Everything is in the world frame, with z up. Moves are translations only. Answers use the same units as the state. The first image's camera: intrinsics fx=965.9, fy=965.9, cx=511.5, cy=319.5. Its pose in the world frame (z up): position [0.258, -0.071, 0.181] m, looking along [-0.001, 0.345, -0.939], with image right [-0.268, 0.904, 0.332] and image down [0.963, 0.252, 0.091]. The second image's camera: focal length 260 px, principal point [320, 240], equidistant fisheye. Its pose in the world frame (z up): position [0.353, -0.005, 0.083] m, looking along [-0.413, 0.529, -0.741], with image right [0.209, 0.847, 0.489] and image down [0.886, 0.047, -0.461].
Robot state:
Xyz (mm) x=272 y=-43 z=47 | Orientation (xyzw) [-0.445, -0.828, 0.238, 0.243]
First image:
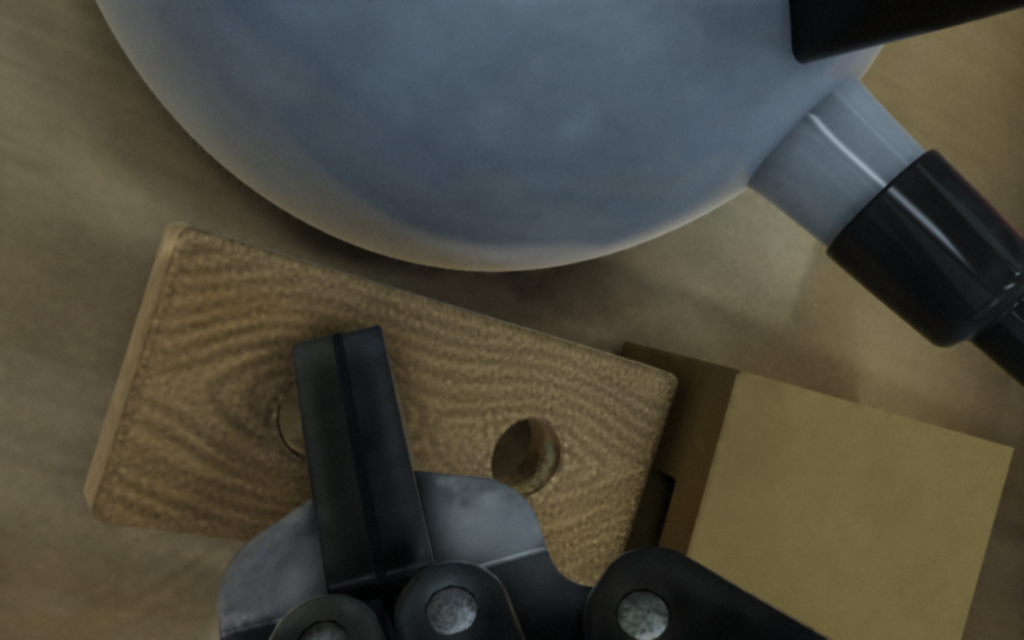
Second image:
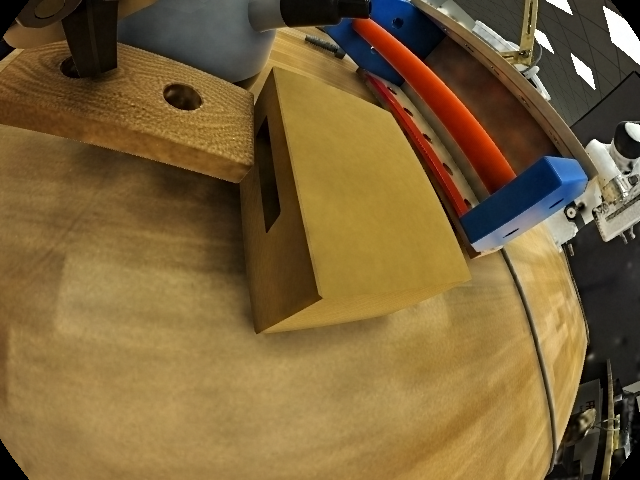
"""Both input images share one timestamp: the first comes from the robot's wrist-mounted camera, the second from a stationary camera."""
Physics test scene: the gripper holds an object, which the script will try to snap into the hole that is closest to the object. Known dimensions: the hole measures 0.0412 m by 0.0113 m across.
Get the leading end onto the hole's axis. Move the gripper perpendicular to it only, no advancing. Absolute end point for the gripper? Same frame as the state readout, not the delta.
x=290 y=-43 z=50
